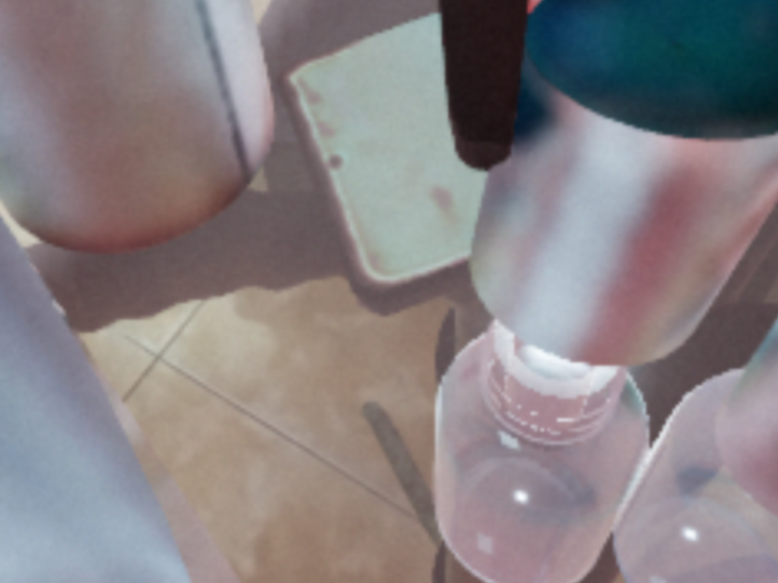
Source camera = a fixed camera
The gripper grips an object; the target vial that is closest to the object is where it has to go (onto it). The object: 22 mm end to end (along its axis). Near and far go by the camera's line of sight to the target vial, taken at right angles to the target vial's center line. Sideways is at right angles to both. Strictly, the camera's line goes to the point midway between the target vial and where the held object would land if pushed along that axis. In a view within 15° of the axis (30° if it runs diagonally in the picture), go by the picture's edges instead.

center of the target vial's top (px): (556, 343)
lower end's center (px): (581, 273)
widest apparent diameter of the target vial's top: 135 px
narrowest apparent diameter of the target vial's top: 104 px
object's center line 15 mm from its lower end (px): (639, 130)
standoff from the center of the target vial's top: 22 mm
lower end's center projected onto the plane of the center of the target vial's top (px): (549, 400)

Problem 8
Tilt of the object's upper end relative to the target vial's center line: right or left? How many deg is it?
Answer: right, 5°

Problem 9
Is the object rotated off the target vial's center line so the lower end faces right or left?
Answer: left

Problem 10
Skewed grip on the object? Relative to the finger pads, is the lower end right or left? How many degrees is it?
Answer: left, 5°

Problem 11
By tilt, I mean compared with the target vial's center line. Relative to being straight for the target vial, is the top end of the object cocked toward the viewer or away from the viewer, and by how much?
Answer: Away from the viewer, 5°

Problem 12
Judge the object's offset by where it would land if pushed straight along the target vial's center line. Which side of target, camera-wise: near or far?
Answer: Near.

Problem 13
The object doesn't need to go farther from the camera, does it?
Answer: Yes, it does.
